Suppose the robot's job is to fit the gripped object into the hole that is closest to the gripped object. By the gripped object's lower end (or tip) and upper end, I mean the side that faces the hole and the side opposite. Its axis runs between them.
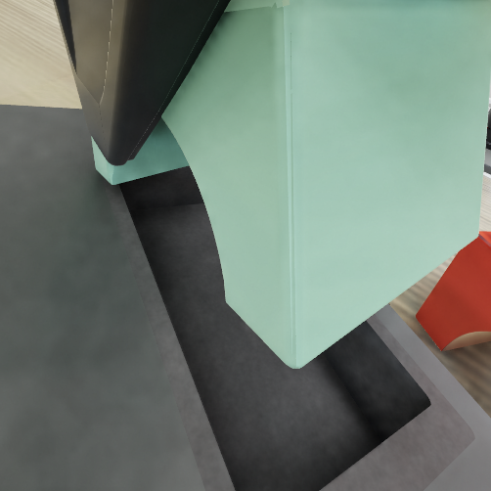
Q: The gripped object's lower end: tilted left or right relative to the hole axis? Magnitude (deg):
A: right, 22°
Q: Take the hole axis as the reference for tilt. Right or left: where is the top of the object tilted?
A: left
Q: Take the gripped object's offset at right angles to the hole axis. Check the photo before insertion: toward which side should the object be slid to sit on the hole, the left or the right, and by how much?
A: The right, 3.8 mm
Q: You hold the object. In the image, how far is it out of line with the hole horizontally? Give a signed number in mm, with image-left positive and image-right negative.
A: +3.8 mm
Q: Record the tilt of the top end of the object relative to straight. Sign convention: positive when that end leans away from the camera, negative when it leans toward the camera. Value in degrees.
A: 6°
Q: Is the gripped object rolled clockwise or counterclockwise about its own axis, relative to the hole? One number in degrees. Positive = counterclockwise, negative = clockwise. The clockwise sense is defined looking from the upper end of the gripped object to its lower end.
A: +3
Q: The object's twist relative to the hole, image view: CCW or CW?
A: CCW
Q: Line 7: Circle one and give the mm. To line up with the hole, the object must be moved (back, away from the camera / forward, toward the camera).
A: Back, away from the camera, 1.3 mm
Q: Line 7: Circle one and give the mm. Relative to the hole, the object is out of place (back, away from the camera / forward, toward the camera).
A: Forward, toward the camera, 1.3 mm
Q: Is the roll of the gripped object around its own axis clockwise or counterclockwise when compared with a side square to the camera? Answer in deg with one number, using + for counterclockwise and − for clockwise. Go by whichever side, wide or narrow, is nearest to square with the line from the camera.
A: +32
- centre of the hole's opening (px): [240, 259]
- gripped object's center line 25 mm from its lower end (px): [230, 37]
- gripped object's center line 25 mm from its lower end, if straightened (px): [293, 49]
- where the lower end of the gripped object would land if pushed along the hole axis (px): [218, 256]
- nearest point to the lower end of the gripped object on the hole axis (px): [263, 201]
